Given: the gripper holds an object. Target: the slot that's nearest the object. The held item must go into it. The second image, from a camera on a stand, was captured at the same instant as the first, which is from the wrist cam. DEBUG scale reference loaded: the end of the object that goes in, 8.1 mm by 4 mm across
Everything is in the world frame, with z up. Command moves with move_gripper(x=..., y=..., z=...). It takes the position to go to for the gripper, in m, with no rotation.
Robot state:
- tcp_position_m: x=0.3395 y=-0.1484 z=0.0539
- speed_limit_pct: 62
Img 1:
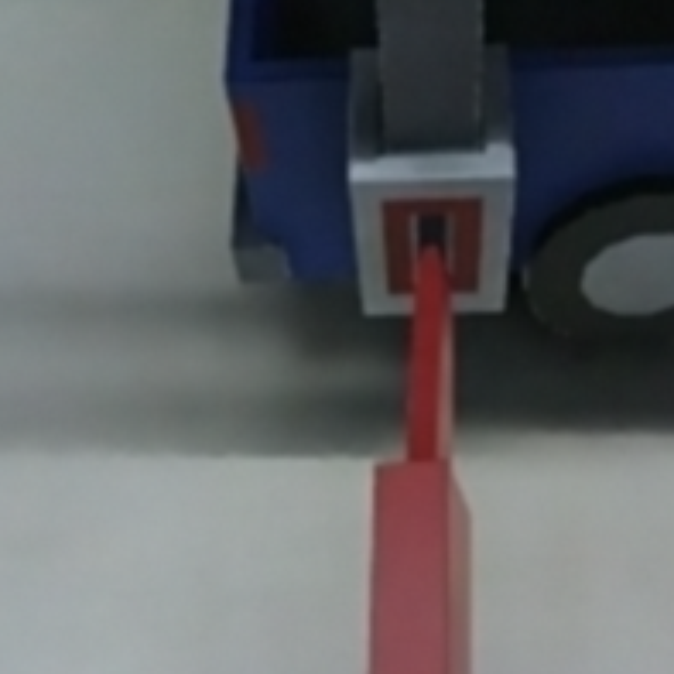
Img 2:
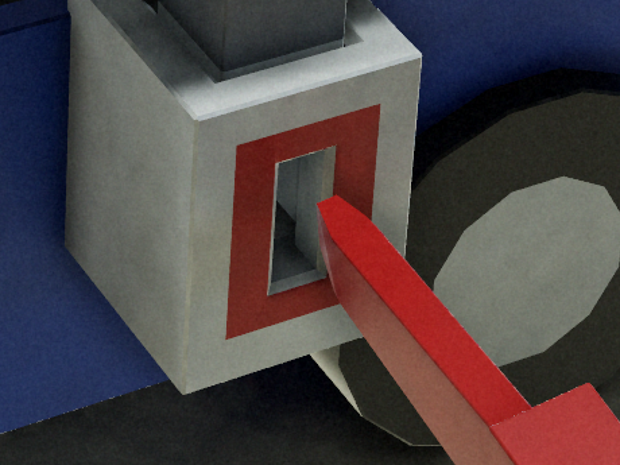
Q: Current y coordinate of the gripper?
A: -0.1484
